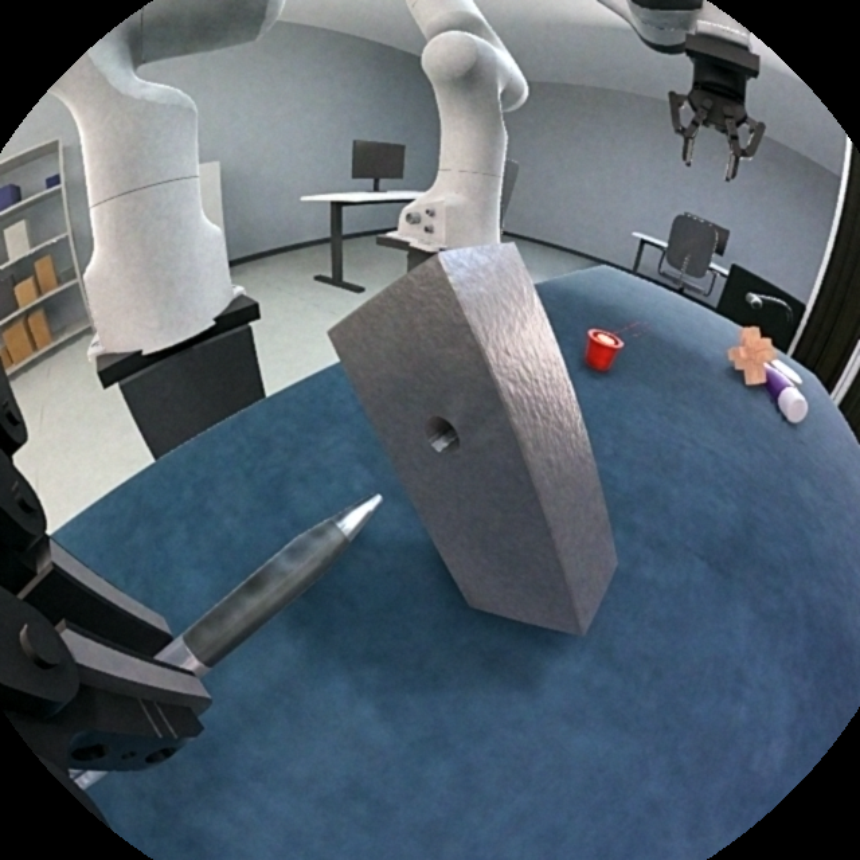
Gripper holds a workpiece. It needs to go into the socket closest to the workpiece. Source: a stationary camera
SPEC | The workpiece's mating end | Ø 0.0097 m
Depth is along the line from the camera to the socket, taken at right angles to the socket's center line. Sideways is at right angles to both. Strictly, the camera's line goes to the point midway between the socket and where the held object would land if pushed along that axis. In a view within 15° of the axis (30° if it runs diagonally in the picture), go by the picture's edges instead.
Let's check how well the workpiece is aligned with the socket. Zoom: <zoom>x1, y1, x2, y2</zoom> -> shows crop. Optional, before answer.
<zoom>240, 340, 500, 600</zoom>
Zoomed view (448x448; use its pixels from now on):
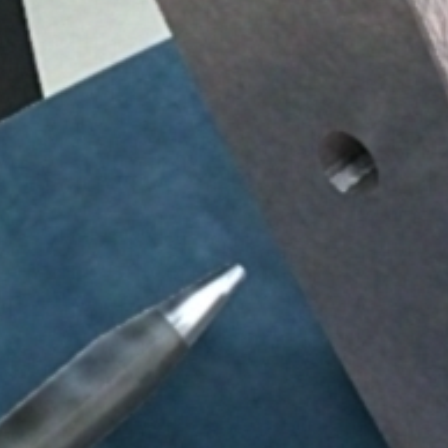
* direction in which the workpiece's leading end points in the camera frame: [0.65, -0.54, 0.54]

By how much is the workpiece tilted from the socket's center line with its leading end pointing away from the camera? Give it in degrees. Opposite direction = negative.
-6
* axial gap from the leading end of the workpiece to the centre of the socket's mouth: 18.8 mm
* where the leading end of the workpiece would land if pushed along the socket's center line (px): x=327, y=198
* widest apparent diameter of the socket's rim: 77 px
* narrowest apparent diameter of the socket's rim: 49 px

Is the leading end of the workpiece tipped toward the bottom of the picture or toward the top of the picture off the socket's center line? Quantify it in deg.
up, 2°

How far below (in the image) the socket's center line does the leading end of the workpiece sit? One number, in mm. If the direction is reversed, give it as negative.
2.0
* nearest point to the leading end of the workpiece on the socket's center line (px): x=252, y=238

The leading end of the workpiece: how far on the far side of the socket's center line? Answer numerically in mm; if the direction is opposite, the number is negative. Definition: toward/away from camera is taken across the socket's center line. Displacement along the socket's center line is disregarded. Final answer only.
8.7
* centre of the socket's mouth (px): x=347, y=164
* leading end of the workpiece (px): x=238, y=269
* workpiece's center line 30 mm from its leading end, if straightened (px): x=60, y=409
